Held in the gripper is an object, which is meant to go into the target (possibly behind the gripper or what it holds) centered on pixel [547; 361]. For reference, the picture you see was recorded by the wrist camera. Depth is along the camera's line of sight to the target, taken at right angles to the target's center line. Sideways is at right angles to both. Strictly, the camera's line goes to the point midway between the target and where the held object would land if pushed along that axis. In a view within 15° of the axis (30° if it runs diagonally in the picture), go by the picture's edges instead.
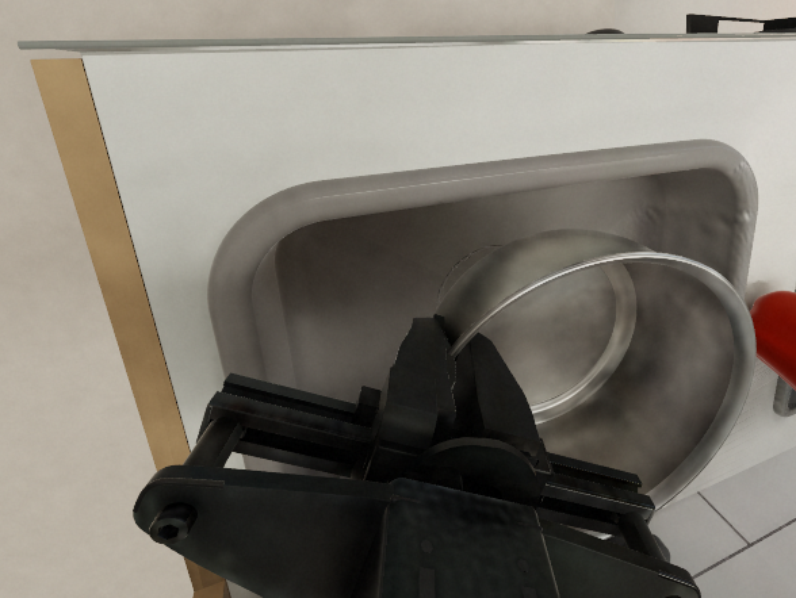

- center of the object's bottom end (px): (535, 330)
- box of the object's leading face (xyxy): [436, 237, 622, 413]
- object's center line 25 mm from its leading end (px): (563, 369)
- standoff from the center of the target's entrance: 6.4 mm
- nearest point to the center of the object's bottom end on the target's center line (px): (555, 369)
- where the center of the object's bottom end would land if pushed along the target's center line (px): (527, 323)
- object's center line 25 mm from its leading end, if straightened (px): (568, 365)
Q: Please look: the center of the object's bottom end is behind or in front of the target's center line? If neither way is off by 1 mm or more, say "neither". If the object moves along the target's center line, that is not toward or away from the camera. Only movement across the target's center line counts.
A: in front
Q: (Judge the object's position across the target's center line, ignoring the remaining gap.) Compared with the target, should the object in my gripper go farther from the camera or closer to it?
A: It should go farther from the camera.
